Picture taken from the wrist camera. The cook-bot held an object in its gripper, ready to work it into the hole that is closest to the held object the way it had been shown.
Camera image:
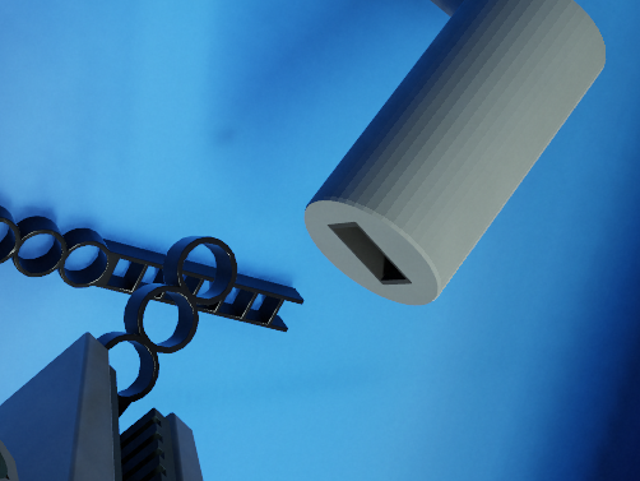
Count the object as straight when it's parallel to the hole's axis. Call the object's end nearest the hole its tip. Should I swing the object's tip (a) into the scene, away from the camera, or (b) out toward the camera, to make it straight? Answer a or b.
a
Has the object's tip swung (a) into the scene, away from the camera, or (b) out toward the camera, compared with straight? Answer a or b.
b
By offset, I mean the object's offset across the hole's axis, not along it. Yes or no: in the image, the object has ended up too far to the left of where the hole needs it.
Yes
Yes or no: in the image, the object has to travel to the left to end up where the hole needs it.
No
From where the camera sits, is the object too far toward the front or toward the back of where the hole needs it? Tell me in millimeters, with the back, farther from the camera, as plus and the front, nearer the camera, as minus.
+3 mm
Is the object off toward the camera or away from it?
away
